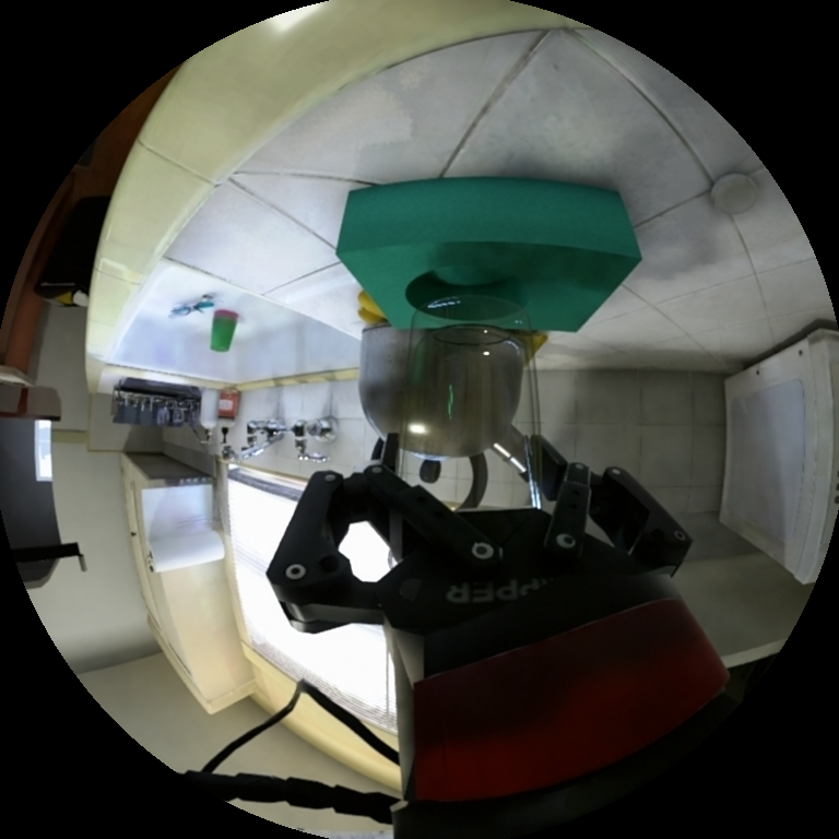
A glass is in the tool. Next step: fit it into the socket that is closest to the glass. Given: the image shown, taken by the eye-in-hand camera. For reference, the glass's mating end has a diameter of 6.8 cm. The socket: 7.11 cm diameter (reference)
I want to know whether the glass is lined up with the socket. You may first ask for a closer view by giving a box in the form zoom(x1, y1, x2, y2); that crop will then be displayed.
zoom(200, 260, 560, 620)
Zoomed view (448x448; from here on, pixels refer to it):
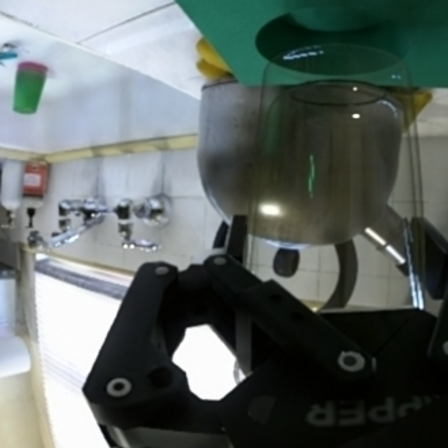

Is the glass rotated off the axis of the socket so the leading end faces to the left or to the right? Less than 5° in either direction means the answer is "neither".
neither

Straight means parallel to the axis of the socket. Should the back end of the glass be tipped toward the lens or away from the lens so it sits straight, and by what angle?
Toward the lens, 4°

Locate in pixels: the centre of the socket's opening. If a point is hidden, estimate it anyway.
(333, 47)

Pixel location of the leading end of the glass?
(336, 67)

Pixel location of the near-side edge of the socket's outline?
(331, 6)

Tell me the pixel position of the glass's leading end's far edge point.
(336, 85)

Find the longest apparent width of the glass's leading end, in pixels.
138

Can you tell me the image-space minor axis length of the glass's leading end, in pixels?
45

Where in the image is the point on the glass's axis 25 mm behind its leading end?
(337, 122)

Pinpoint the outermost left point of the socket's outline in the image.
(256, 48)

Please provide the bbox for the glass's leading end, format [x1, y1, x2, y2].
[267, 41, 405, 85]

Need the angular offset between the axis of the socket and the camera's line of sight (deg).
64

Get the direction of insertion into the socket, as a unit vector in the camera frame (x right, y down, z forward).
[0.04, -1.00, 0.04]

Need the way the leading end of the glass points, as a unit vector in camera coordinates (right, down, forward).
[0.02, -1.00, -0.03]

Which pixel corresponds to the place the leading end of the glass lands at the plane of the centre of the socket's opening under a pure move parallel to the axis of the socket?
(336, 43)

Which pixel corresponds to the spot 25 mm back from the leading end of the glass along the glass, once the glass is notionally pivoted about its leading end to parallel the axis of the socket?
(336, 121)

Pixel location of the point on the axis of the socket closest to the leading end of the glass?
(333, 70)
